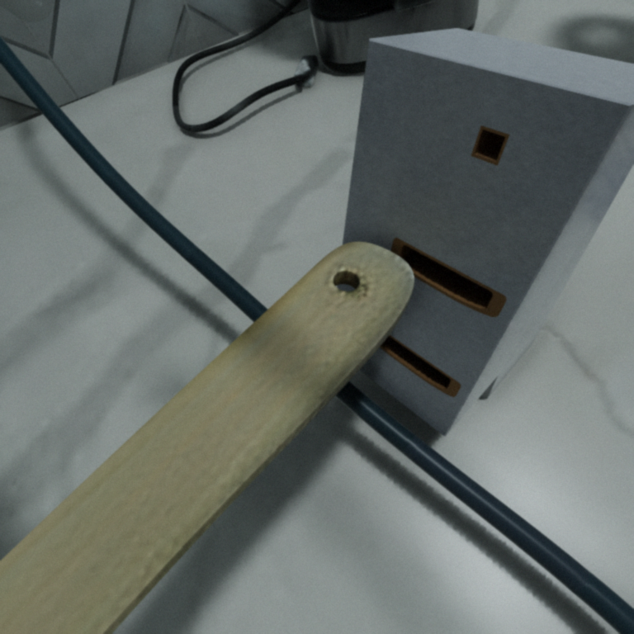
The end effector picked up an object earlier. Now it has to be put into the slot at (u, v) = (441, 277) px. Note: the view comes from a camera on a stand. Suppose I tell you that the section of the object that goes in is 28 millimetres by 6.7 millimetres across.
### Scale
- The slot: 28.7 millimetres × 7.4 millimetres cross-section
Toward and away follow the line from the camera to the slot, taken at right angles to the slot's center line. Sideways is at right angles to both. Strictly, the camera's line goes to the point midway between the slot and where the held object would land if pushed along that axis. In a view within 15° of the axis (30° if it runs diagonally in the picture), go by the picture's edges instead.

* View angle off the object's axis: 49°
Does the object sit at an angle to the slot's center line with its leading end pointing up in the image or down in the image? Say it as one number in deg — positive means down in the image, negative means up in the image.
-11
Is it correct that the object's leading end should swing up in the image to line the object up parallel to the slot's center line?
No
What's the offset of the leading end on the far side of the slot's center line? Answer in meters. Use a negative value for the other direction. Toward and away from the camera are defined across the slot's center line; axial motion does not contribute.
0.0097
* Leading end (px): (389, 257)
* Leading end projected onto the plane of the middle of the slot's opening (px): (394, 254)
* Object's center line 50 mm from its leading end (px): (279, 375)
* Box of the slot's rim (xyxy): [400, 247, 490, 307]
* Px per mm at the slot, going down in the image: 3.6
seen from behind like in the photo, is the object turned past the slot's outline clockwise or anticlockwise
clockwise
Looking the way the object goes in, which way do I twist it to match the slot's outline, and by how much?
Counterclockwise, 6°
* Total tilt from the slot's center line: 12°
